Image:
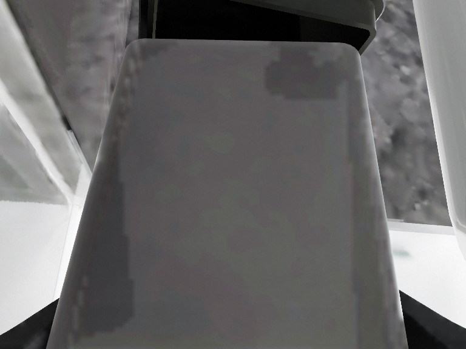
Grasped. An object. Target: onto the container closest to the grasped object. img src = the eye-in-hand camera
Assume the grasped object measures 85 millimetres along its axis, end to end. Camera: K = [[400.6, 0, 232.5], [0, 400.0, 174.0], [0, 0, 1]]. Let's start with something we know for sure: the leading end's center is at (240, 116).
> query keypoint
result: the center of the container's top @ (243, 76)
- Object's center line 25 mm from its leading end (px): (238, 178)
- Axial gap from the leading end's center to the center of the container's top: 5.3 mm
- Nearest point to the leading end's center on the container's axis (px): (242, 90)
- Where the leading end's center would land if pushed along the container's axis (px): (241, 103)
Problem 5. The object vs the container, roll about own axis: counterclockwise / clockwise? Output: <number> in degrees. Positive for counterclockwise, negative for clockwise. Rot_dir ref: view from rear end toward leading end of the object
14
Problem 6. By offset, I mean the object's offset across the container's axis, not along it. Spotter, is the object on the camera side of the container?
No
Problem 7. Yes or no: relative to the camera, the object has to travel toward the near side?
Yes
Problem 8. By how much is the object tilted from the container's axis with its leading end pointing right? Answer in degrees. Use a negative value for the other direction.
0
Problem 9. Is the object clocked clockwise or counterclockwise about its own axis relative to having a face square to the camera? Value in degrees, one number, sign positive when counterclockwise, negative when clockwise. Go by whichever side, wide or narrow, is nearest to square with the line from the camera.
1
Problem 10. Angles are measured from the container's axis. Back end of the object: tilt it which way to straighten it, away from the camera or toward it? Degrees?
Away from the camera, 7°
